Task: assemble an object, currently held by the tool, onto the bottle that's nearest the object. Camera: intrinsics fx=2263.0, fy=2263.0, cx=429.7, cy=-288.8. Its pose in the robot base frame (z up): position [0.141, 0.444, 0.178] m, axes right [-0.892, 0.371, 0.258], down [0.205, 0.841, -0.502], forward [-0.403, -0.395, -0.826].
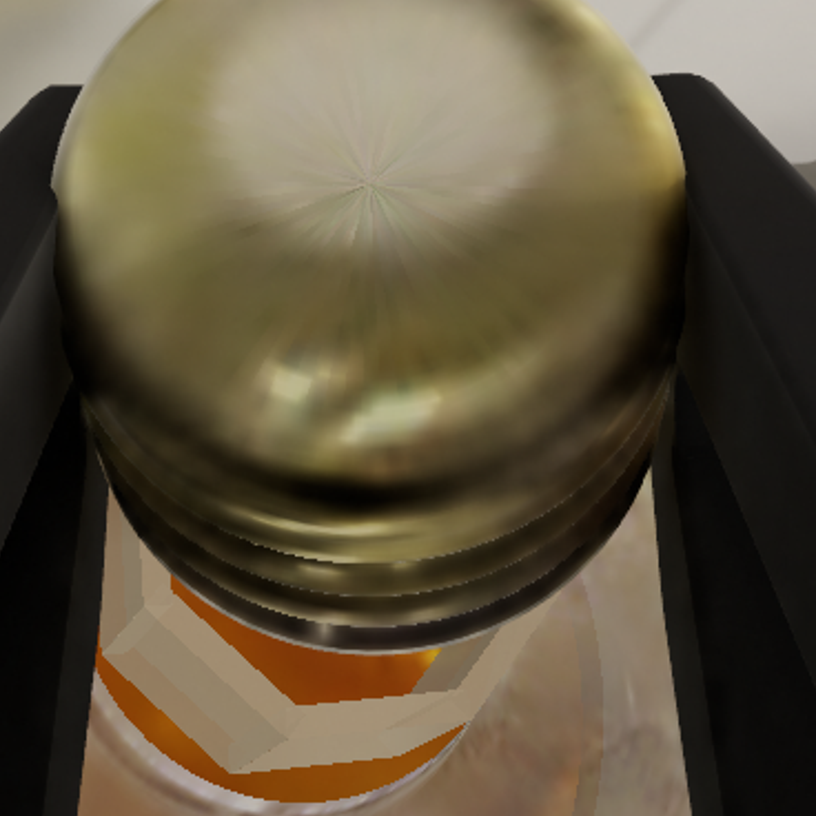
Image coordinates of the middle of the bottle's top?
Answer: (357, 493)

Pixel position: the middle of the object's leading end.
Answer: (377, 350)

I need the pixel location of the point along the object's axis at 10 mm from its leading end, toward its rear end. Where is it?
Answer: (379, 271)

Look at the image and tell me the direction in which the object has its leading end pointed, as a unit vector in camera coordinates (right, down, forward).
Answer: [-0.03, 0.59, 0.80]

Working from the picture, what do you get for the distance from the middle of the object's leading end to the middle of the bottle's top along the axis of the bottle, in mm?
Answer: 4

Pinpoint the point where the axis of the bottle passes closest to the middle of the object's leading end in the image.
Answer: (379, 473)

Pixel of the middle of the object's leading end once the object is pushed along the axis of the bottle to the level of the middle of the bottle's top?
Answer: (356, 374)

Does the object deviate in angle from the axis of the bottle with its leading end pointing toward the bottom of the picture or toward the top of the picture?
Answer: Down

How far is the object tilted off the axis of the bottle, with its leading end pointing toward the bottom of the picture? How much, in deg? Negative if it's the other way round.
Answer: 5

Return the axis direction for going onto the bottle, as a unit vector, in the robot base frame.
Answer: [0.00, 0.00, -1.00]

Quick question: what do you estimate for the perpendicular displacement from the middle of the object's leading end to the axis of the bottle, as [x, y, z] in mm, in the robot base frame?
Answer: [2.1, 5.5, 0.0]

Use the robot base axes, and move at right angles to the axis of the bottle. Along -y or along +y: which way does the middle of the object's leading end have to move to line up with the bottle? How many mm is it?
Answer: 6 mm +y

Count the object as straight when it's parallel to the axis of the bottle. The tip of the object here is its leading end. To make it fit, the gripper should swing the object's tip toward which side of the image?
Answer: Left

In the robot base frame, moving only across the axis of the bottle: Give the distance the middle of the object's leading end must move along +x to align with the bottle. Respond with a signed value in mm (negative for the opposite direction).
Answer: 2

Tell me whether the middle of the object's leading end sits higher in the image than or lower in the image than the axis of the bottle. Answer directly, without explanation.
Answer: Higher
